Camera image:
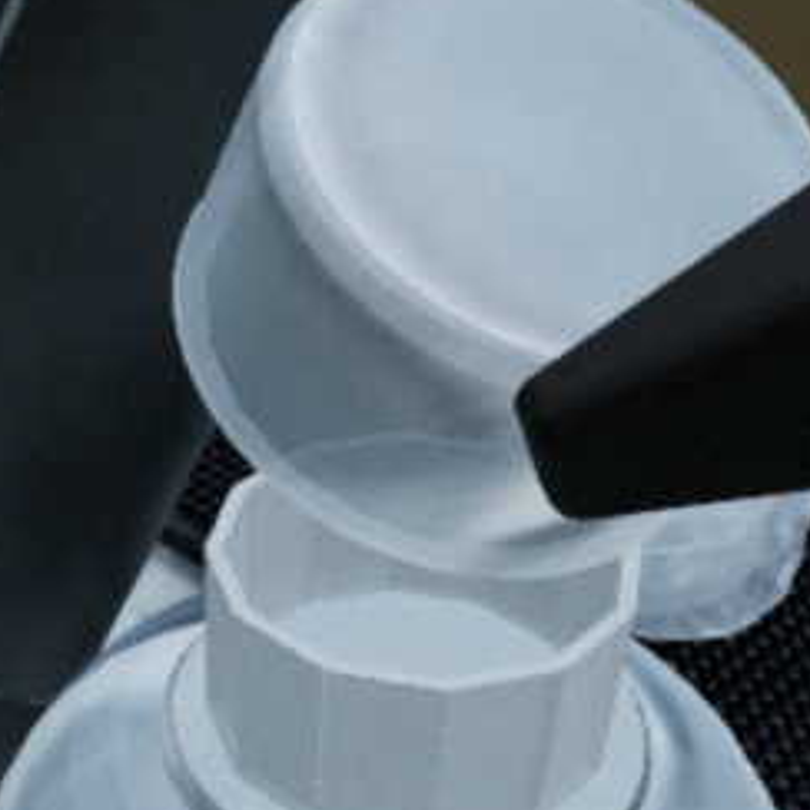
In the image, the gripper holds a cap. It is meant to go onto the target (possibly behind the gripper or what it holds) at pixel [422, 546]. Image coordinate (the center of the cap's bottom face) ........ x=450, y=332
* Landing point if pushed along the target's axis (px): x=426, y=548
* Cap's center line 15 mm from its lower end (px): x=528, y=186
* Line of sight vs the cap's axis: 45°
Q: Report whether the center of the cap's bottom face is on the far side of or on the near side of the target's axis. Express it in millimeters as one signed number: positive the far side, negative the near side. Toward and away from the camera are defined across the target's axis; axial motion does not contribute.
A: 0
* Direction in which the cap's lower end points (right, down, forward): [-0.19, 0.45, 0.87]
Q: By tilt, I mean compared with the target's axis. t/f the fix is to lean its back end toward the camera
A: false
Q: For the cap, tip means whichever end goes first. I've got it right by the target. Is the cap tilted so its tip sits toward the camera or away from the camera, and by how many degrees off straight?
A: Tip away from the camera, 20°
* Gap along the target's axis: 20 mm
